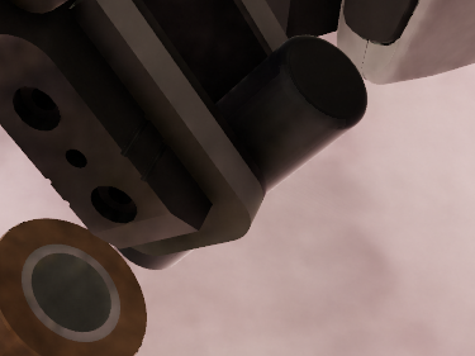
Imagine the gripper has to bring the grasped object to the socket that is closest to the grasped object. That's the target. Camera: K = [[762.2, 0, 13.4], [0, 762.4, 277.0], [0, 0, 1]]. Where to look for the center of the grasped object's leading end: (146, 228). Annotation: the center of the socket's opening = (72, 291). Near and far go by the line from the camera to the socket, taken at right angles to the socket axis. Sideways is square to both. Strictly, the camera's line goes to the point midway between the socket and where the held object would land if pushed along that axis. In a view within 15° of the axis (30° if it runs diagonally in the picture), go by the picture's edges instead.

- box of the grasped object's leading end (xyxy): [105, 187, 185, 270]
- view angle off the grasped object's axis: 41°
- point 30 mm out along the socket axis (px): (161, 201)
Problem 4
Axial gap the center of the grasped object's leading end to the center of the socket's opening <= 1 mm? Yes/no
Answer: no
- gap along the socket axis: 21.4 mm
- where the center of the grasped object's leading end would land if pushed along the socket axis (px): (85, 288)
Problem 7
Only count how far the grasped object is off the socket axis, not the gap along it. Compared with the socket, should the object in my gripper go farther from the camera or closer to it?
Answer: It should go closer to the camera.
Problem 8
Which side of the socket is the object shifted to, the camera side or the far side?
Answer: The far side, 2.9 mm.
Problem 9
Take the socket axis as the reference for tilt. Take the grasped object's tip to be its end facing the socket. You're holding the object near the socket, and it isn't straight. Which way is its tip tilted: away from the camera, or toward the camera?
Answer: away
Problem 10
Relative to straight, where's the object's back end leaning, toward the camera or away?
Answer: It's leaning toward the camera.
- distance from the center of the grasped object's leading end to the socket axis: 3.2 mm
